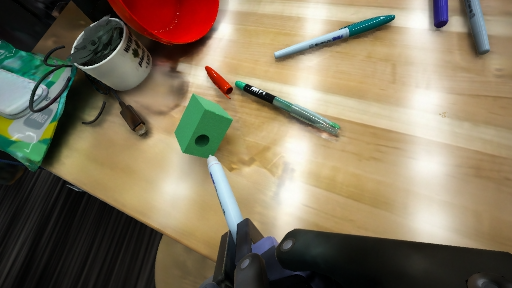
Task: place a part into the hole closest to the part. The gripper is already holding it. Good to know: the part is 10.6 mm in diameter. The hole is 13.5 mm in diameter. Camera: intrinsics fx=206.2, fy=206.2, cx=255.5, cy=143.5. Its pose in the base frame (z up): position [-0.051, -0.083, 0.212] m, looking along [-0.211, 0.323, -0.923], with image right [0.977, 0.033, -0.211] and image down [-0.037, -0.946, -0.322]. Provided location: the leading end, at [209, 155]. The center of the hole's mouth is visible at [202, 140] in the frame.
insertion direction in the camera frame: [-0.47, -0.49, 0.73]
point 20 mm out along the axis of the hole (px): [209, 152]
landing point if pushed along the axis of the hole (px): [202, 142]
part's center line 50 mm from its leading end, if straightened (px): [233, 194]
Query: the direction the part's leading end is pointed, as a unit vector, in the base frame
[-0.52, 0.76, -0.40]
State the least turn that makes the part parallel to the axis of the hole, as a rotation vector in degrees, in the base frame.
[-2, 2, 6]
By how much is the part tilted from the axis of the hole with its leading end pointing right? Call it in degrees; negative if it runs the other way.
6
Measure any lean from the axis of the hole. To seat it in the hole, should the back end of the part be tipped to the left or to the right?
right
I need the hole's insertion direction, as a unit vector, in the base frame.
[-0.60, 0.69, -0.41]
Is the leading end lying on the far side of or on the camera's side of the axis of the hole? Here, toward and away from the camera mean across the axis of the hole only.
far side
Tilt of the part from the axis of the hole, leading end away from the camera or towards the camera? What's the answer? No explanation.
towards
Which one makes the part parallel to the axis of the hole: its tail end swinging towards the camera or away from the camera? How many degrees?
towards, 2°
